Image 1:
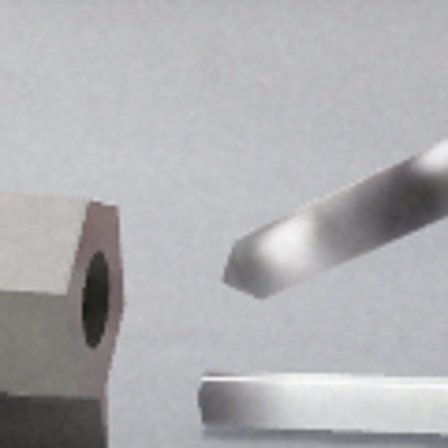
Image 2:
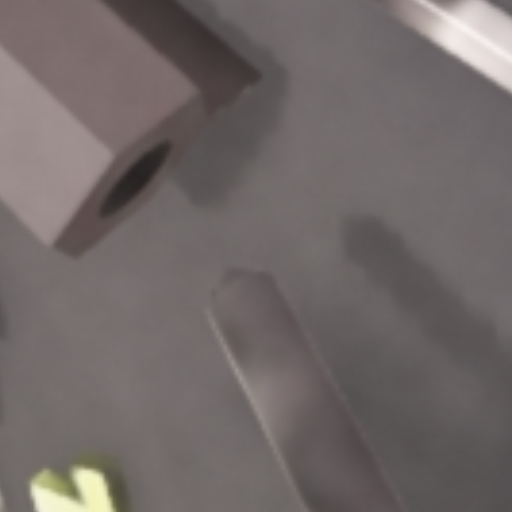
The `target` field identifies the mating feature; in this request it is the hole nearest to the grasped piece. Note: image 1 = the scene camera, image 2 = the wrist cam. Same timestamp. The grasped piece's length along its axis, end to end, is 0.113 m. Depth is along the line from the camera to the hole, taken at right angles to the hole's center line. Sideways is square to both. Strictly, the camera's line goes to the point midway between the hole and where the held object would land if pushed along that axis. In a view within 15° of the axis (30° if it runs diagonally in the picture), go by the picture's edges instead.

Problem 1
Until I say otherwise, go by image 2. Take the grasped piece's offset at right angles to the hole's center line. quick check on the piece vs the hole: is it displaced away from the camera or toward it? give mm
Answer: toward the camera, 4 mm
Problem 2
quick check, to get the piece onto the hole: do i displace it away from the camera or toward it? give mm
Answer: away from the camera, 4 mm
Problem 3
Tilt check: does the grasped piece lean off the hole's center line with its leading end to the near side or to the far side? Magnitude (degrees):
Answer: far side, 22 degrees
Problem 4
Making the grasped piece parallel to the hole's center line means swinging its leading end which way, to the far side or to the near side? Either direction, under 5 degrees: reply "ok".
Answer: near side
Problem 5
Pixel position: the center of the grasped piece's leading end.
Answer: [227, 269]
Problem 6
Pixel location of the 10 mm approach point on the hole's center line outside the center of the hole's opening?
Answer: [201, 242]
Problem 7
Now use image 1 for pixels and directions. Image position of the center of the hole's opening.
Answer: [96, 299]
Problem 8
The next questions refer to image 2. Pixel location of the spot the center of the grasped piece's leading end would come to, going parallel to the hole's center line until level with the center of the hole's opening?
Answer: [128, 176]
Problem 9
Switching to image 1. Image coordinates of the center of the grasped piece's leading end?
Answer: [223, 281]
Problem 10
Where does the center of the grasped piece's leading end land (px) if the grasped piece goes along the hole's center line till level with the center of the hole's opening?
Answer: [101, 272]
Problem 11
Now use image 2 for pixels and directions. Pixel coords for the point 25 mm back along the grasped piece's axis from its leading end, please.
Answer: [338, 481]
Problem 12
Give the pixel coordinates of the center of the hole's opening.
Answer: [135, 180]
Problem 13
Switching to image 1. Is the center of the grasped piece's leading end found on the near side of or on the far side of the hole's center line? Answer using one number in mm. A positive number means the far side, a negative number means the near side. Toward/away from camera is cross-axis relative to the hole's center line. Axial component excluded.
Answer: 2
